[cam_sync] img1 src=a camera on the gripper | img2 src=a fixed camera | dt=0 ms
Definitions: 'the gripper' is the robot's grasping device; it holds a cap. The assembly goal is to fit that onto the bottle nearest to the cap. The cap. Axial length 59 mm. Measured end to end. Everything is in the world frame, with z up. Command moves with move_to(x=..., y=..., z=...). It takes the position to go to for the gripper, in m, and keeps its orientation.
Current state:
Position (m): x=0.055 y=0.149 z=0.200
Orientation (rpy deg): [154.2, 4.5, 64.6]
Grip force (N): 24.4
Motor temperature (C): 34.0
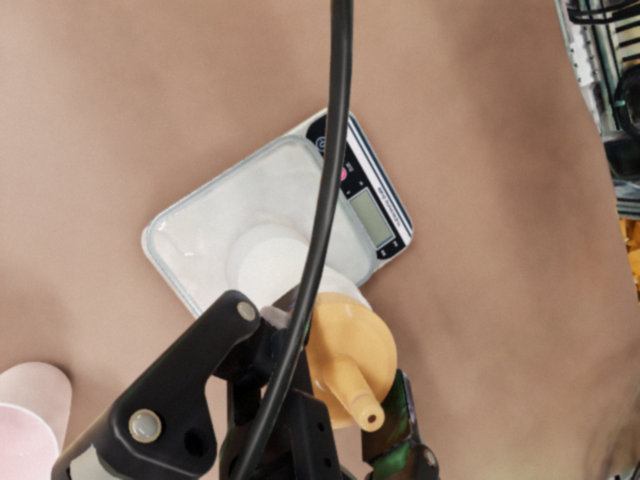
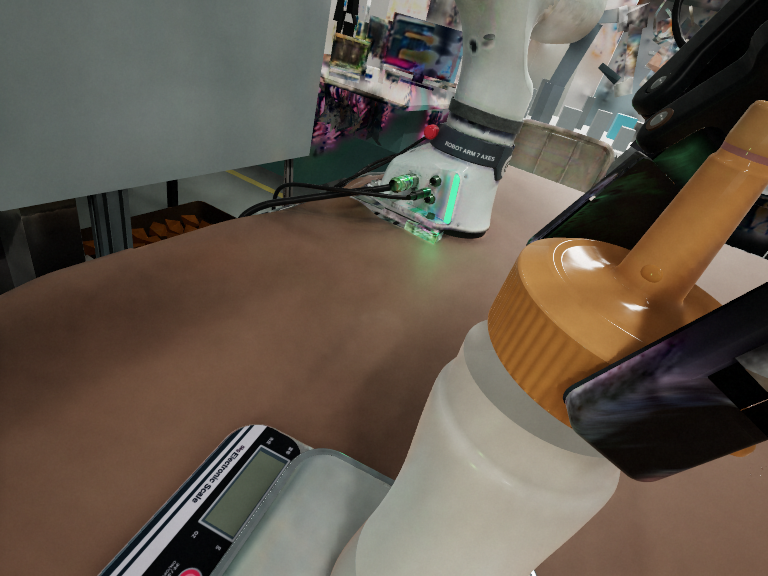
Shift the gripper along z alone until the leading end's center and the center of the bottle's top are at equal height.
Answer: move_to(x=0.055, y=0.149, z=0.178)
